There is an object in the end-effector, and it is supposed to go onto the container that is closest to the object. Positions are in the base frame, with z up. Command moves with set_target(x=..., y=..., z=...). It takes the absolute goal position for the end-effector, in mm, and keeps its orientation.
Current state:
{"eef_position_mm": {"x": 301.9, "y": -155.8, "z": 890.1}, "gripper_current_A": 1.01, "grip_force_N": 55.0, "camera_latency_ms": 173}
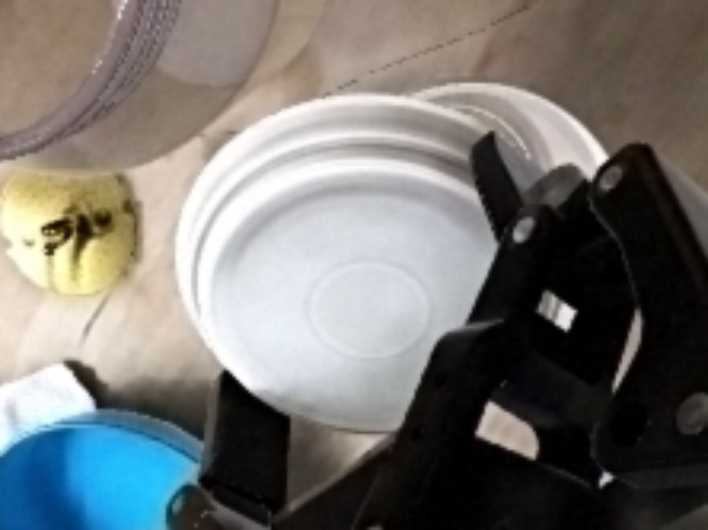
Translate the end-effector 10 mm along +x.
set_target(x=311.9, y=-155.8, z=890.1)
